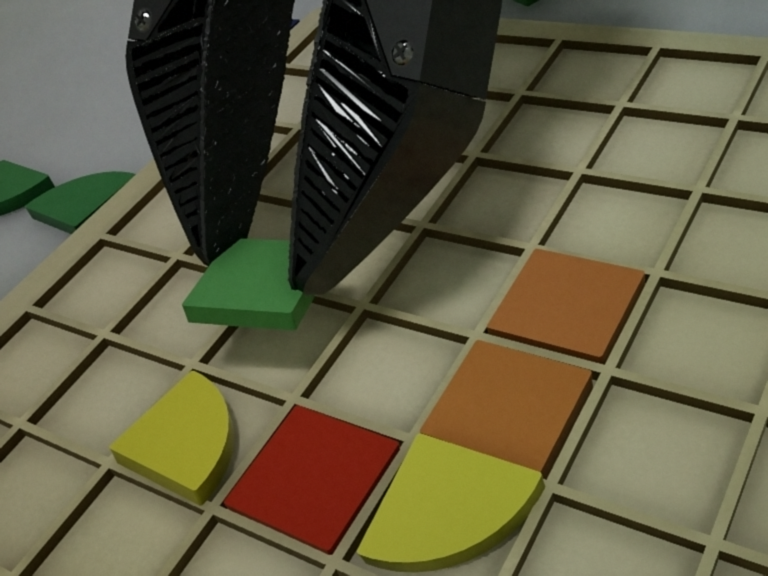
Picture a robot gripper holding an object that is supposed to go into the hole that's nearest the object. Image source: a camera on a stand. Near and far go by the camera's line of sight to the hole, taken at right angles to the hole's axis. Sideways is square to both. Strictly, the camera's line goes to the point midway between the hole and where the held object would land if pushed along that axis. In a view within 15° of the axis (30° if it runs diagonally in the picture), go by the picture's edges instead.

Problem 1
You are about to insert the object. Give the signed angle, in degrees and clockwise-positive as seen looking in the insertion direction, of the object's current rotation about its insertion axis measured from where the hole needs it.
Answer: -16°

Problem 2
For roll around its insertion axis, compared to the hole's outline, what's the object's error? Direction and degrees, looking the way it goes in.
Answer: Counterclockwise 16°

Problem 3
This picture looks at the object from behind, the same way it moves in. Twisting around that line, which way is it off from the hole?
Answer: Counterclockwise.

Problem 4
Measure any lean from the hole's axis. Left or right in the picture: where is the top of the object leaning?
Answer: Right

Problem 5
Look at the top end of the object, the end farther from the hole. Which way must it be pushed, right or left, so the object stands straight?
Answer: Left

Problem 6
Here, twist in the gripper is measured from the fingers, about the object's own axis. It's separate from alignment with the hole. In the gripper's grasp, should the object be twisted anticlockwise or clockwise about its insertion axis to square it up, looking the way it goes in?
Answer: Clockwise

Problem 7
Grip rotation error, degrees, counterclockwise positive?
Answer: +18°

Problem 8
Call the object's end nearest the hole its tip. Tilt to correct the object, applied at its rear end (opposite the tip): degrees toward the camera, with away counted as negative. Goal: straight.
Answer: 5°

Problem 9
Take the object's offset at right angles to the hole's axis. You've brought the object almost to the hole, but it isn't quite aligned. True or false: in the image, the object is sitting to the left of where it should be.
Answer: False

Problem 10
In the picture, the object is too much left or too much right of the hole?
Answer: Too much right

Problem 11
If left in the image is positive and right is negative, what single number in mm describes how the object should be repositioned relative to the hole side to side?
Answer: +1.1 mm

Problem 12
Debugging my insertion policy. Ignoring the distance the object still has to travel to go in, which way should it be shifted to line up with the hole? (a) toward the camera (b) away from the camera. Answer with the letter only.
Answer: a
